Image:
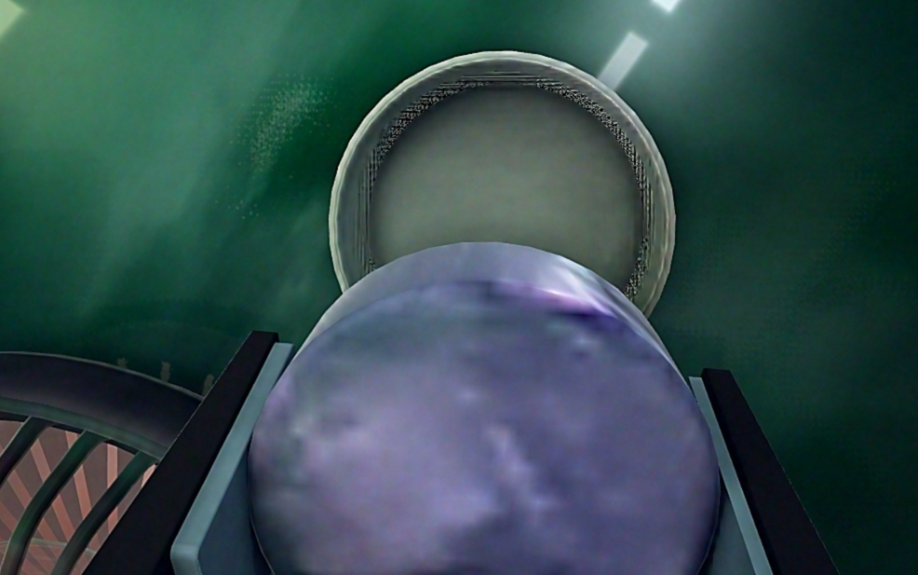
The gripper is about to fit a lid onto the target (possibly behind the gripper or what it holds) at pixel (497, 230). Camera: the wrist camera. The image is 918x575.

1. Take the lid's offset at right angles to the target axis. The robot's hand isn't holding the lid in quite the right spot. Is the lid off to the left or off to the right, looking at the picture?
It's off to the left.

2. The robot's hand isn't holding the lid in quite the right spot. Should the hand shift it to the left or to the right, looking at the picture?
It should shift it to the right.

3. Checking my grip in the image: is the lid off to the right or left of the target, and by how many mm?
Left, 1 mm

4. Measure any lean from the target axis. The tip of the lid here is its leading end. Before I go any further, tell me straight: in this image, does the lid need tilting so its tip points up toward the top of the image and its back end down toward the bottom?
No

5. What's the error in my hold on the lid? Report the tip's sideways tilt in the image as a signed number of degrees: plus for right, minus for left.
-4°

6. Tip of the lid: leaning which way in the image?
Left

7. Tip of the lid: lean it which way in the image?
Right

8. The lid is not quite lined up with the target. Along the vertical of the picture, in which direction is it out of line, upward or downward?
Downward

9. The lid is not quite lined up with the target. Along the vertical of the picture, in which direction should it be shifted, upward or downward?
Upward

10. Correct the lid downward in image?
No
